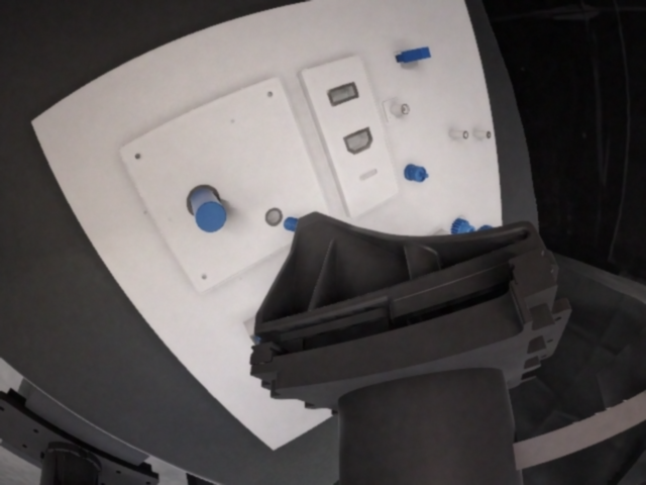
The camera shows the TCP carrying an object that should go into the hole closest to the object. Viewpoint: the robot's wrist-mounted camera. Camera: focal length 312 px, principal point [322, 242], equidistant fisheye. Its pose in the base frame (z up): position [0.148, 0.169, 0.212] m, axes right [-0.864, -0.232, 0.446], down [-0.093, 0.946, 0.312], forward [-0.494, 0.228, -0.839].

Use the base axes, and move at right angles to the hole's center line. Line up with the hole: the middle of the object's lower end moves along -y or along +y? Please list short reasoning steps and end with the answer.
Move right ≈ -2.0 mm, along [-0.97, -0.26, 0.00]
Move toward the bottom of the picture ≈ 1.6 mm, along [-0.26, 0.97, 0.00]
y: -2.0 × -0.26 + 1.6 × 0.97 = 2.1 mm
So: +y
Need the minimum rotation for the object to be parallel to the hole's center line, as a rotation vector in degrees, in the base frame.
[-8, 16, 0]
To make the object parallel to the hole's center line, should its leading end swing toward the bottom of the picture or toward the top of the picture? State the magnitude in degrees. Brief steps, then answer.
Leading end at [288, 223]
10 mm back along its center line: [299, 225]
If it were straight, that would be at [294, 227]
The difference has a component of 1.0 px toward the top of the picture
At about 1.63 px/mm, that's 1.0 / 1.63 = 0.6 mm
Its back end leans asin(0.6 / 10) = 3° that way, so its leading end points toward the bottom of the picture
So: up, 3°
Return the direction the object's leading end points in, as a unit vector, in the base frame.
[0.27, 0.13, -0.95]
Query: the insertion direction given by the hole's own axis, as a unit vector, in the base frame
[0.00, 0.00, -1.00]
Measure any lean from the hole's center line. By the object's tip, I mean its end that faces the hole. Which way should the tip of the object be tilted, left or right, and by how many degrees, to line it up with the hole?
Right, 17 degrees
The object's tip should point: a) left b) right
b
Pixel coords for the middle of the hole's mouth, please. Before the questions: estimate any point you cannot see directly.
[273, 217]
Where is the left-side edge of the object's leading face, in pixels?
[283, 224]
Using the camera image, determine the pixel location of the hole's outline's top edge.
[273, 210]
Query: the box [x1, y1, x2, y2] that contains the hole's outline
[267, 210, 280, 223]
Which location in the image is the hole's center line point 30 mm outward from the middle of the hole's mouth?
[289, 229]
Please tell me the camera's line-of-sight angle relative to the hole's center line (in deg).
23°
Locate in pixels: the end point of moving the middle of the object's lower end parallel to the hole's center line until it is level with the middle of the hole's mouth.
[276, 214]
